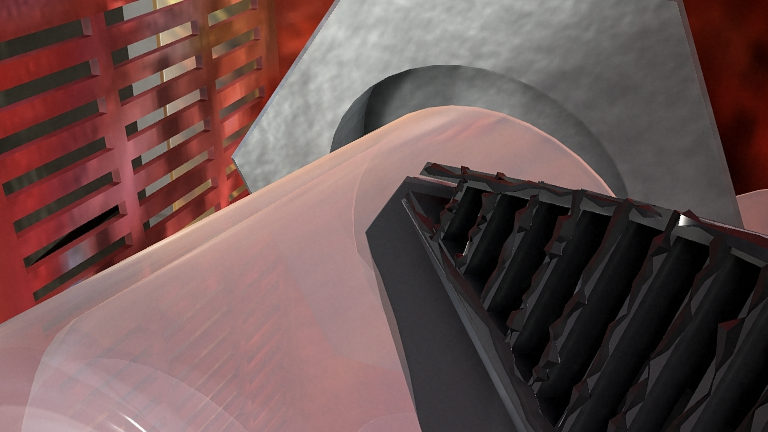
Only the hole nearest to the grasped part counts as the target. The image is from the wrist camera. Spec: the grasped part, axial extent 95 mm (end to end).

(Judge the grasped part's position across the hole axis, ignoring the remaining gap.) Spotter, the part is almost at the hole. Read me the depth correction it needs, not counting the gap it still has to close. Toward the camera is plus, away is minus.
+1.5 mm
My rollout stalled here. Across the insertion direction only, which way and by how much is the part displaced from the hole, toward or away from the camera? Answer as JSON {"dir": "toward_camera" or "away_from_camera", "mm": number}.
{"dir": "away_from_camera", "mm": 1.5}
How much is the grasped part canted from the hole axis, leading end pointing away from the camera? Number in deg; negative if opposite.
6
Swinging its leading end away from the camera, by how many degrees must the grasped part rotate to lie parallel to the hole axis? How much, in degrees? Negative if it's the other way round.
-6
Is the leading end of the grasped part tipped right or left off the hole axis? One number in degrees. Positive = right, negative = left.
15
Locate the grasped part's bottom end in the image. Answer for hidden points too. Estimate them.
(487, 265)
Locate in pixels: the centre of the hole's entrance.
(475, 210)
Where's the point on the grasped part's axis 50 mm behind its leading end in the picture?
(356, 387)
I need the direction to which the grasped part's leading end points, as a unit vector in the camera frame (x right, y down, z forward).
[0.47, -0.27, 0.84]
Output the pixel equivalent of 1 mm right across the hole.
4.8
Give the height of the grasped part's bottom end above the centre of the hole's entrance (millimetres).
17.0 mm
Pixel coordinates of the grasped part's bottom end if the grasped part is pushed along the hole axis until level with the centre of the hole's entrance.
(498, 224)
